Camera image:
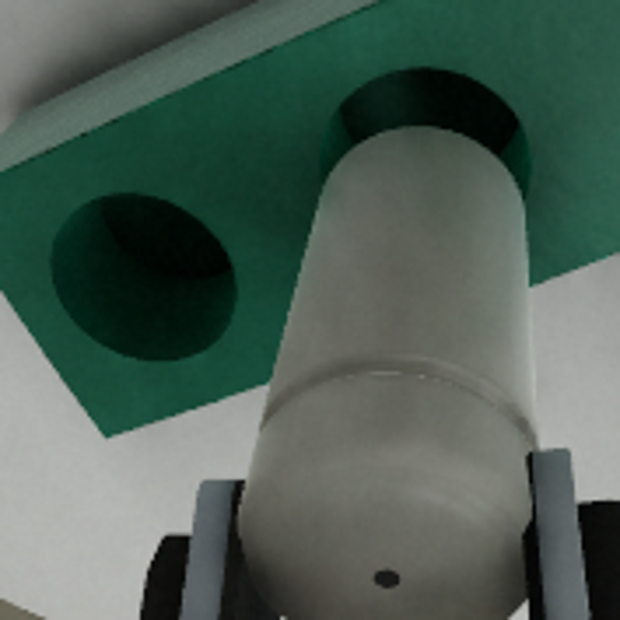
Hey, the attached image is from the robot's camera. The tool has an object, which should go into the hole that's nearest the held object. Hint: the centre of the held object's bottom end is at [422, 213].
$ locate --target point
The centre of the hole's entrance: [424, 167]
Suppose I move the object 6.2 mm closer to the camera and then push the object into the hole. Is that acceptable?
Not yet. Tilt the object's tail end 2° closer to the camera, pivoting on its leading end. Then make that move, and guide it straight in.
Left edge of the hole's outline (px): [318, 158]
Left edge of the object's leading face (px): [323, 204]
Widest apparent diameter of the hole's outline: 213 px
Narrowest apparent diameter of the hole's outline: 191 px
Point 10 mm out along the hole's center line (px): [422, 192]
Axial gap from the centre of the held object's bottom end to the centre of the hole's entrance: 6.2 mm
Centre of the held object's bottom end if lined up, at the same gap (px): [423, 182]
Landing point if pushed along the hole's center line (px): [423, 198]
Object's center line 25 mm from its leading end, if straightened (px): [416, 285]
